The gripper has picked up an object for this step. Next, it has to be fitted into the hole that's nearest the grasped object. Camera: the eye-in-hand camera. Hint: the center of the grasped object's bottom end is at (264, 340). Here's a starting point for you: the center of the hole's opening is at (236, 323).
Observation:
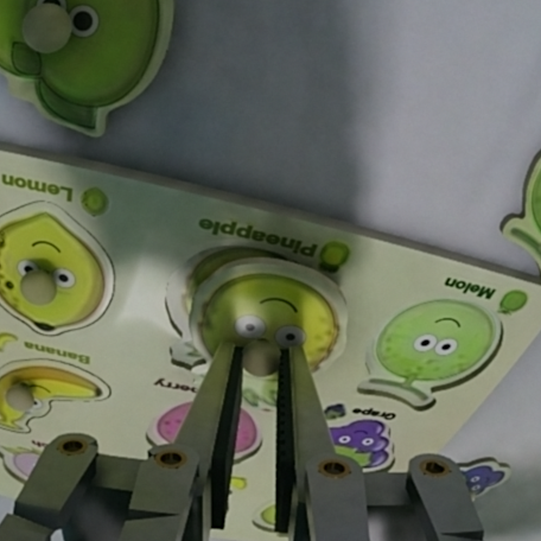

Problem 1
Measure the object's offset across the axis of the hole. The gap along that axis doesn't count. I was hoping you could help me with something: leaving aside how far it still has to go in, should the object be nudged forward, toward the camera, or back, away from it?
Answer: back

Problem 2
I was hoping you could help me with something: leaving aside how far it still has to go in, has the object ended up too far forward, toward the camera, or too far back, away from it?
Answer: forward

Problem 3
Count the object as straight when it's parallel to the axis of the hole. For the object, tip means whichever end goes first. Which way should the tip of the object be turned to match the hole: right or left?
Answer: Left

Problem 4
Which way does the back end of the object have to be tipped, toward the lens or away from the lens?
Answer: Away from the lens

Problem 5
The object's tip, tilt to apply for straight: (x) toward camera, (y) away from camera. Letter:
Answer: x

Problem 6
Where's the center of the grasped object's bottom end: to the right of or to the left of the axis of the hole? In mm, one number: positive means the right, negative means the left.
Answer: 9

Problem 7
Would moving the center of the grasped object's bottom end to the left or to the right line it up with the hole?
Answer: left

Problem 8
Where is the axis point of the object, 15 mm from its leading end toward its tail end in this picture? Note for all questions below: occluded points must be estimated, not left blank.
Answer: (261, 373)

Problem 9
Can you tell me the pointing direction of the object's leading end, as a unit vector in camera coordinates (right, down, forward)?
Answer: [0.06, -0.55, 0.83]

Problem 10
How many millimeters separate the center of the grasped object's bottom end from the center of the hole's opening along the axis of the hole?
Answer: 10 mm

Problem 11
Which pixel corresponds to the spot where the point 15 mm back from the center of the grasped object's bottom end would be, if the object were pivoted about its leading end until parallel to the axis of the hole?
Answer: (264, 374)

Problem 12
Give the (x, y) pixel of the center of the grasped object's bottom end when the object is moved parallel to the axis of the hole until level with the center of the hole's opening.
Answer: (263, 319)

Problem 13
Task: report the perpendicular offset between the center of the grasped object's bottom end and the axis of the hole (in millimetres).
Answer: 9 mm
